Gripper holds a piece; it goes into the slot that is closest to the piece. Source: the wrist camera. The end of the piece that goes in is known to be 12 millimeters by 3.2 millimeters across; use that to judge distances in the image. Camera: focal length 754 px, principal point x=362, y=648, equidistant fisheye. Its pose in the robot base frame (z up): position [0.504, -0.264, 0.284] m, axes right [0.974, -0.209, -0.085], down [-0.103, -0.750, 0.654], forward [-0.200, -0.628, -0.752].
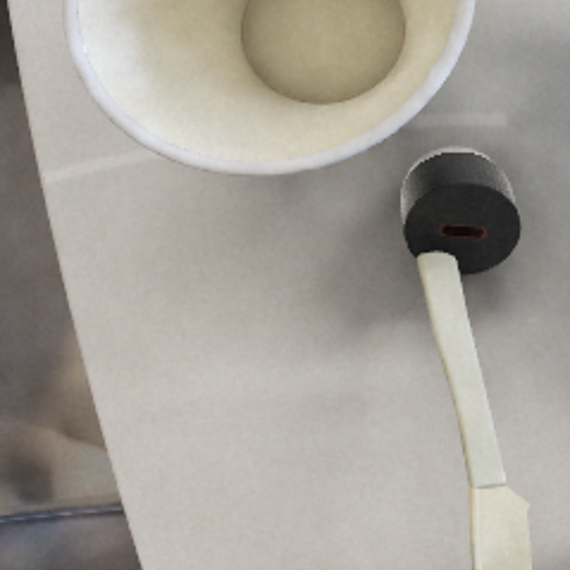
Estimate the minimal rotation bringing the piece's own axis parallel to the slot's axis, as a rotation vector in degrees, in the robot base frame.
[-9, -1, -1]
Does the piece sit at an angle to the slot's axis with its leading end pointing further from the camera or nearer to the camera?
Nearer
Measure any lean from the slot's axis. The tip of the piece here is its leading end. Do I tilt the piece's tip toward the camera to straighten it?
No.
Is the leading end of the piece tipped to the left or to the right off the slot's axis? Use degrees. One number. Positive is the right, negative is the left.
-1.6
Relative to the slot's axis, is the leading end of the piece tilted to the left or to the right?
Left
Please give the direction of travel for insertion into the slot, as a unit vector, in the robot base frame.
[0.00, 0.43, -0.90]
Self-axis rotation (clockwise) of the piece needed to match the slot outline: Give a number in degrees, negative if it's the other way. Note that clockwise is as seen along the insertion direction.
-1.6
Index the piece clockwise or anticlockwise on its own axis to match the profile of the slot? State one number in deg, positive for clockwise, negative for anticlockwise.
-1.6
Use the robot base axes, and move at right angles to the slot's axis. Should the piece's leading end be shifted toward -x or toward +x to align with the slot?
+x
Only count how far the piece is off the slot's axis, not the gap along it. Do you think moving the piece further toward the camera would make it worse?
No
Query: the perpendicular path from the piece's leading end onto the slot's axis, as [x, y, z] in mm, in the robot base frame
[9.4, 3.0, 1.4]
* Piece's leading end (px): x=435, y=253
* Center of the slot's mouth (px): x=462, y=231
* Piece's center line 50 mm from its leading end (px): x=457, y=382
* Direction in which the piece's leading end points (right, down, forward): [-0.07, -0.96, 0.26]
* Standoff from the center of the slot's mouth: 5.1 mm
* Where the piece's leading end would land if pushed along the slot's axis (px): x=434, y=244
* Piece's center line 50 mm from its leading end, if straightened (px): x=449, y=363
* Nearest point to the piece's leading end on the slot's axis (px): x=464, y=240
